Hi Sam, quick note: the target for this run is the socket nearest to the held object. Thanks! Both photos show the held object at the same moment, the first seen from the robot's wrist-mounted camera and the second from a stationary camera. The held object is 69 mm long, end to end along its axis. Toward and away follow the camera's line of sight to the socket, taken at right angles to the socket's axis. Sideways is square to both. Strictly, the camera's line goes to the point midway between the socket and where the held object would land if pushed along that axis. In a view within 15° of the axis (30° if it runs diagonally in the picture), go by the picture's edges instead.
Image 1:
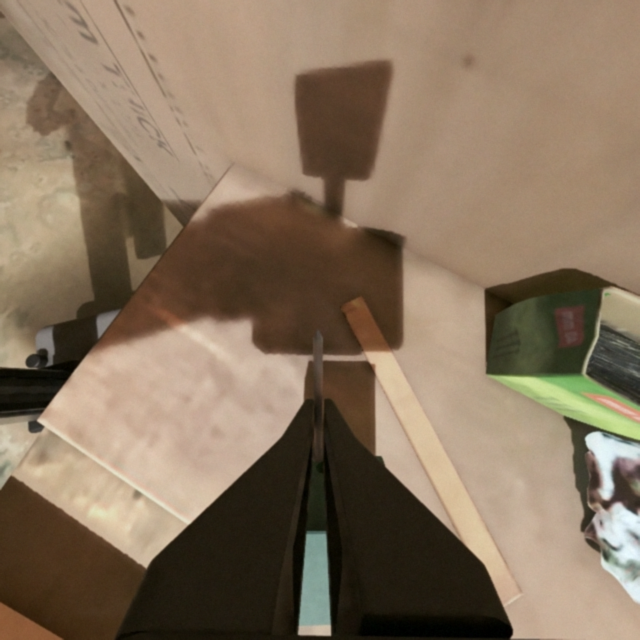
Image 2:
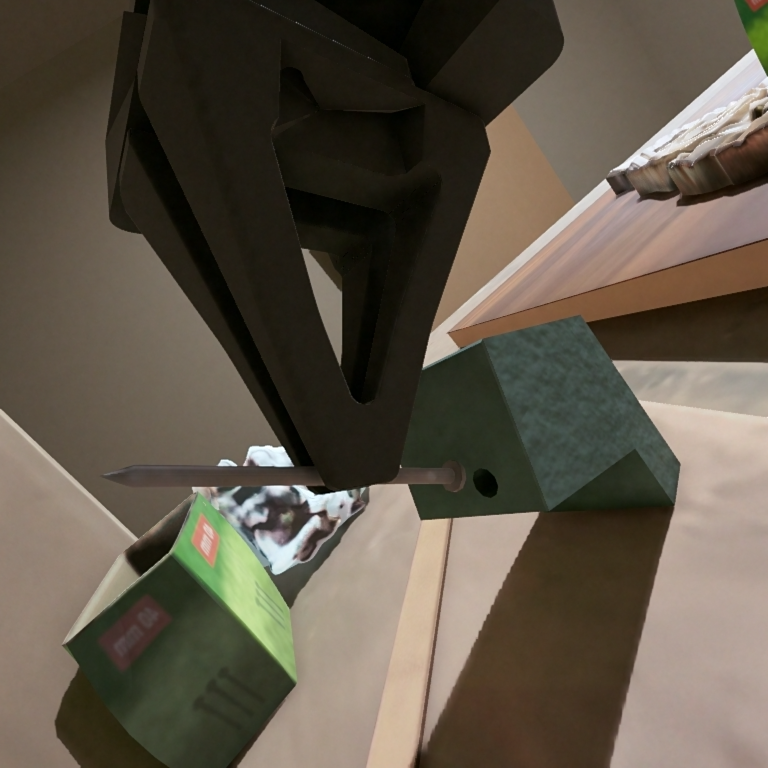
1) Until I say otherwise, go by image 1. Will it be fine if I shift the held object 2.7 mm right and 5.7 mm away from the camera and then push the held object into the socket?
Not yet. Swing the held object's tail end 19° away from the camera, pivoting on its leading end. Then make that move, and slide it straight in.
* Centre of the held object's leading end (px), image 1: [318, 455]
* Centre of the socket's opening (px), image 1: [323, 467]
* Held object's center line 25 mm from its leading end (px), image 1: [318, 418]
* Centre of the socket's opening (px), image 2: [485, 483]
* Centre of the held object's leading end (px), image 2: [454, 475]
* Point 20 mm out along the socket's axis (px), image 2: [428, 514]
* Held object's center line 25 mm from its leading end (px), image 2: [362, 475]
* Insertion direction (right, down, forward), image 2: [0.75, -0.21, 0.62]
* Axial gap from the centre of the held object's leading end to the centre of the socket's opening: 11.5 mm
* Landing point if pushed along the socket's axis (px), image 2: [486, 459]
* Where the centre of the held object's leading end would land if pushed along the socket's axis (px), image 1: [317, 476]
